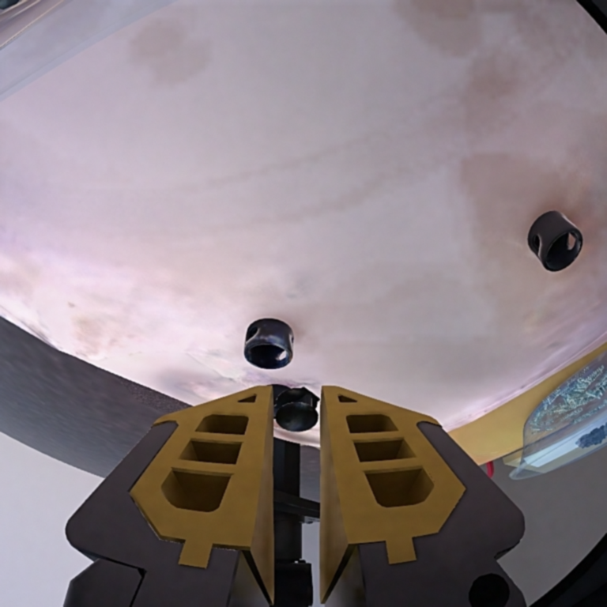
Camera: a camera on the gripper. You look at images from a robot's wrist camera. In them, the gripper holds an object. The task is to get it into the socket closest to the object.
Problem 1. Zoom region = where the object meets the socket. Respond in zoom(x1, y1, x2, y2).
zoom(200, 310, 370, 480)
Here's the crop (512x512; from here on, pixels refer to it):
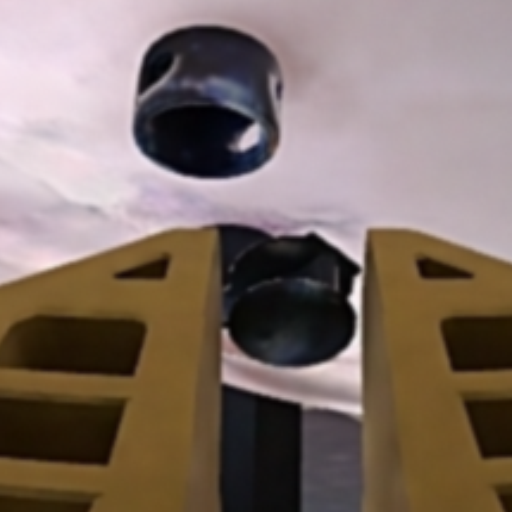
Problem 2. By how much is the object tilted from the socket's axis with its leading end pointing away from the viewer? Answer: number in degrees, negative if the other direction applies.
+16
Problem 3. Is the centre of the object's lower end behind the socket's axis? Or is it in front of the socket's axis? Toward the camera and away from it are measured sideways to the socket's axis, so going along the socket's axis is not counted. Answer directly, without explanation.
behind
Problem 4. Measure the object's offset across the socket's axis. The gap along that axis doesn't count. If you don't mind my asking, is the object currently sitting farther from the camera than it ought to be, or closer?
farther
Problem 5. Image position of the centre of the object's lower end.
(292, 277)
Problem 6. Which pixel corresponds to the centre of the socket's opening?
(205, 141)
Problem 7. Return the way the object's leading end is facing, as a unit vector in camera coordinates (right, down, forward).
[-0.01, -0.49, 0.87]
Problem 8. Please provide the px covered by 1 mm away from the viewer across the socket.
5.2
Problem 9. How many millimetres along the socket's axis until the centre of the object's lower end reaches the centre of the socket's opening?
12.9 mm
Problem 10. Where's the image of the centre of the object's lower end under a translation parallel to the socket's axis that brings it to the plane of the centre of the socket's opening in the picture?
(293, 176)
